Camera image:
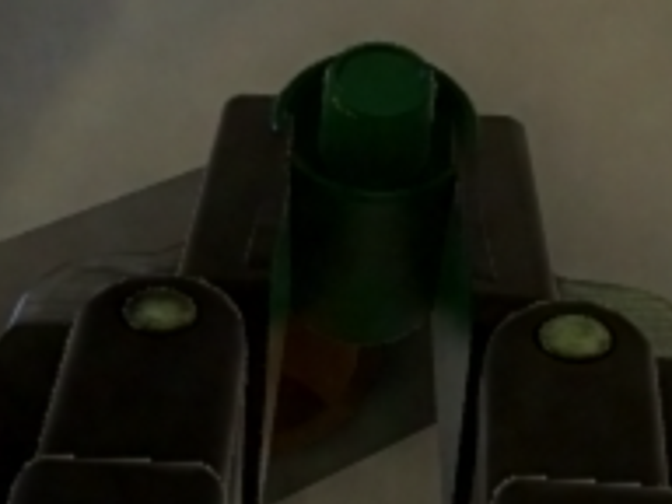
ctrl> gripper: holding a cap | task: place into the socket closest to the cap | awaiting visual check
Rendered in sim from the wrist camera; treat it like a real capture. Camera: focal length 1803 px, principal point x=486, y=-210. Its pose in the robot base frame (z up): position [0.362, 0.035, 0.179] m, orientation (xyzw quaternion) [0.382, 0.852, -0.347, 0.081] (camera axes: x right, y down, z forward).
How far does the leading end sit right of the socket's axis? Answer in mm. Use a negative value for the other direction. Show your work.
Leading end at x=361, y=281, socket at x=237, y=339
Gap along the axis ≈ 3.0 mm
Pushed straight in, it lands at x=358, y=302
Its miss has a component of 118.5 px right
Scale that way ≈ 10.38 px/mm
Offset = 118.5 / 10.38 = 11.4 mm
So: +11.4

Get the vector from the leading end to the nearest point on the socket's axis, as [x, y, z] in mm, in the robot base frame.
[9.8, -2.1, 7.7]

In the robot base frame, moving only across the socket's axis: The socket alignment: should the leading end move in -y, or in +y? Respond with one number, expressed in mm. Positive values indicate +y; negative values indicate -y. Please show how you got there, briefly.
Move right ≈ -11.4 mm, along [-0.65, 0.57, -0.50]
Move away from the camera ≈ -5.4 mm, along [-0.45, -0.82, -0.35]
y: -11.4 × 0.57 + -5.4 × -0.82 = -2.1 mm
So: -2.1

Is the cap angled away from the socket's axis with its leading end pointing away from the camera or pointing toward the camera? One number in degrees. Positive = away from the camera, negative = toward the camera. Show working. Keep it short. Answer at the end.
Leading end at x=361, y=281
20 mm back along its center line: x=375, y=137
If it were straight, that would be at x=376, y=125
The difference has a component of 11.2 px toward the camera
At about 7.42 px/mm, that's 11.2 / 7.42 = 1.5 mm
Its rear end leans asin(1.5 / 20) = 4° that way, so its leading end points away from the camera
So: +4

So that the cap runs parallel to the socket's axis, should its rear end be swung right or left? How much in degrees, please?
0°

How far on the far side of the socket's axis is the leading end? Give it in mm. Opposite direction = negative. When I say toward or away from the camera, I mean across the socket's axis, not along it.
+5.4

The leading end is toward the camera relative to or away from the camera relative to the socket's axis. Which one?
away

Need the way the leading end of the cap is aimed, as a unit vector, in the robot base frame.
[0.57, -0.06, -0.82]

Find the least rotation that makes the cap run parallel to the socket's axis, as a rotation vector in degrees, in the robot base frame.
[3, -3, 2]

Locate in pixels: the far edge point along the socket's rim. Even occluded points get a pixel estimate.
x=247, y=249

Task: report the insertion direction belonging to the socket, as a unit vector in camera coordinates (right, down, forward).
[-0.11, 0.85, 0.51]

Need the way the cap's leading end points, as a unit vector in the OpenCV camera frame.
[-0.10, 0.81, 0.57]

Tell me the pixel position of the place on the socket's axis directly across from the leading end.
x=238, y=317
